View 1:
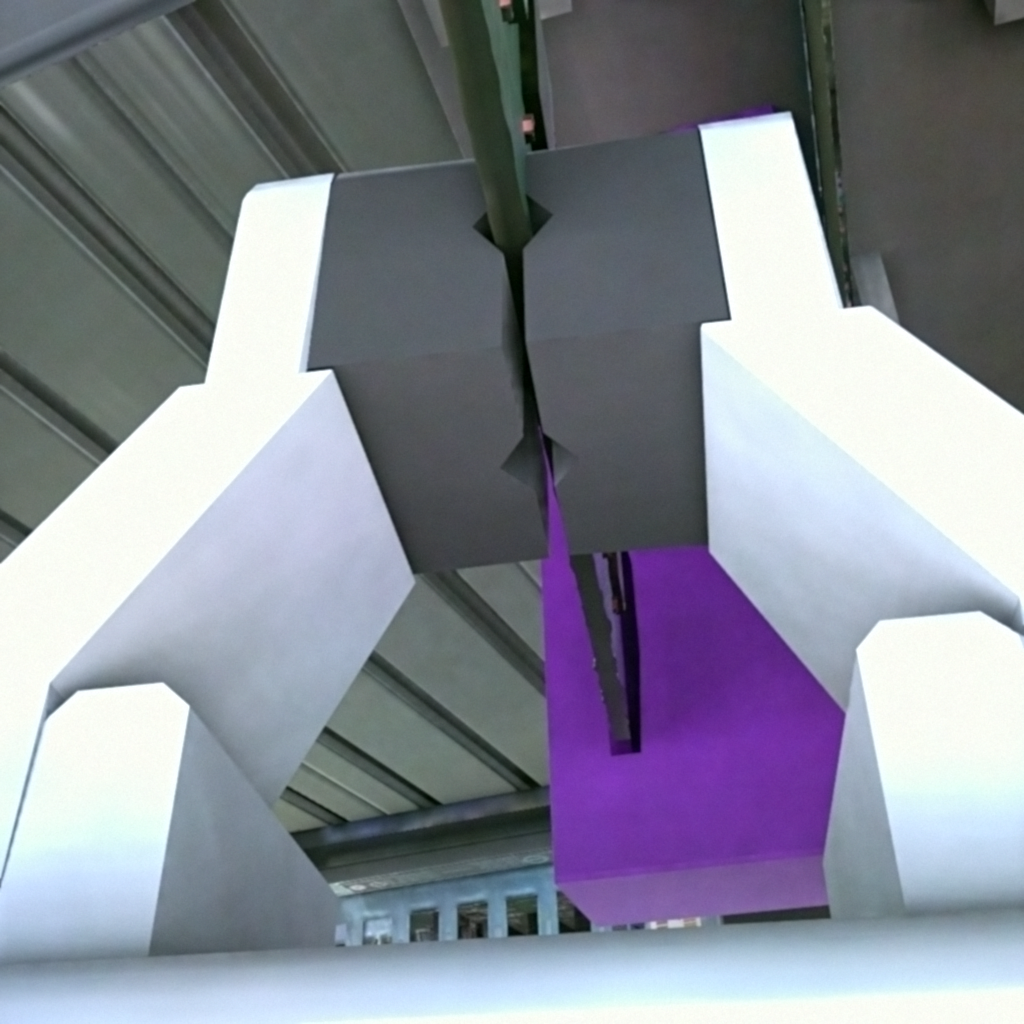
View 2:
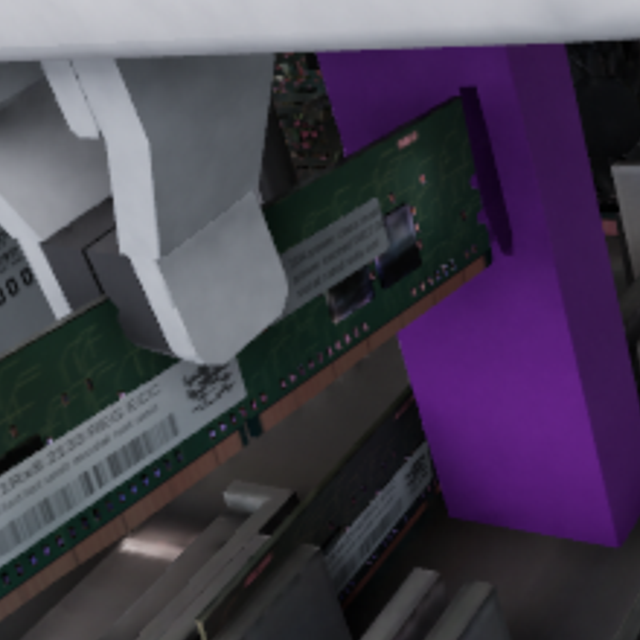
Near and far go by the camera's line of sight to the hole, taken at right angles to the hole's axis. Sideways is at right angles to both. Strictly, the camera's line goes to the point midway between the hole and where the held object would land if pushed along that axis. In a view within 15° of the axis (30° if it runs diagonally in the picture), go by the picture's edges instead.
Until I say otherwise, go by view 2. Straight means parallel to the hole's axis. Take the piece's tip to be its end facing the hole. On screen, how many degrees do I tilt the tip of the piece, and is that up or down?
7°, up
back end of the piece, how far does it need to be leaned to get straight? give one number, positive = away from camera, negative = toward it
-5°
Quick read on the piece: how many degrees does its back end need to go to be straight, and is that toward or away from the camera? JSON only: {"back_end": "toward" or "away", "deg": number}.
{"back_end": "toward", "deg": 5}
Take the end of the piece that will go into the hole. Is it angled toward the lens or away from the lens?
Toward the lens
